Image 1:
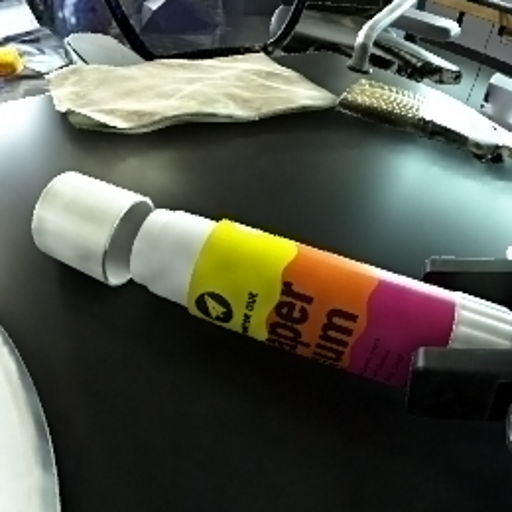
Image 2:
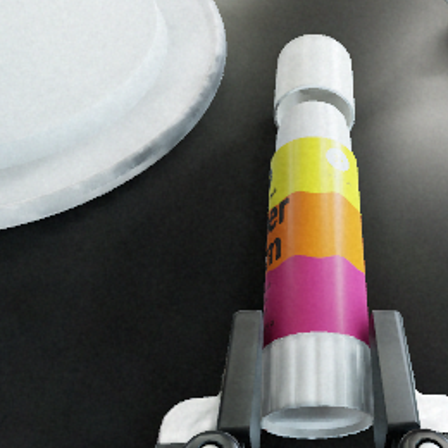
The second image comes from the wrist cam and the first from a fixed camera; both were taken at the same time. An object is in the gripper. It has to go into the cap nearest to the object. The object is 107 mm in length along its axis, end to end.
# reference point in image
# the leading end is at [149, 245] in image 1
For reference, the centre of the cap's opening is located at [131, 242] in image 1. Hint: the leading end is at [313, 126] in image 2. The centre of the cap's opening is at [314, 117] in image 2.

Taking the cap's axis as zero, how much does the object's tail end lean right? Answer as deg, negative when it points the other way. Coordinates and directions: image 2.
1

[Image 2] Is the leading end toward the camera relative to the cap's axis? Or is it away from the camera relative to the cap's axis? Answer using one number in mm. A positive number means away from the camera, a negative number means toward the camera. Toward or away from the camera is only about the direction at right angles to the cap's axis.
-2.4

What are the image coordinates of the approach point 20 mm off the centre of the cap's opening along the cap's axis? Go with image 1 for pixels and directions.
[186, 265]

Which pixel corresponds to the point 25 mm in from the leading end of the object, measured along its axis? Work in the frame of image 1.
[224, 272]

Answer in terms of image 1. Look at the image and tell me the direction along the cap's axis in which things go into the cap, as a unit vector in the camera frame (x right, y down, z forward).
[-0.89, -0.31, 0.34]

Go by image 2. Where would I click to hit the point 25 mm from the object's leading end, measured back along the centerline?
[314, 178]

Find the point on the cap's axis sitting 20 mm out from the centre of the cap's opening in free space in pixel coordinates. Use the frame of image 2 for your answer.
[313, 157]

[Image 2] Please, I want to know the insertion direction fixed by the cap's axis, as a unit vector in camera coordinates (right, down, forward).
[-0.02, -0.85, 0.53]

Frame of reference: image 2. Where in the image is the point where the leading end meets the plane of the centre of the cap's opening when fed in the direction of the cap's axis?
[313, 112]

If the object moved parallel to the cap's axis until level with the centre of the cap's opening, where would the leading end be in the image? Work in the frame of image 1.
[130, 237]
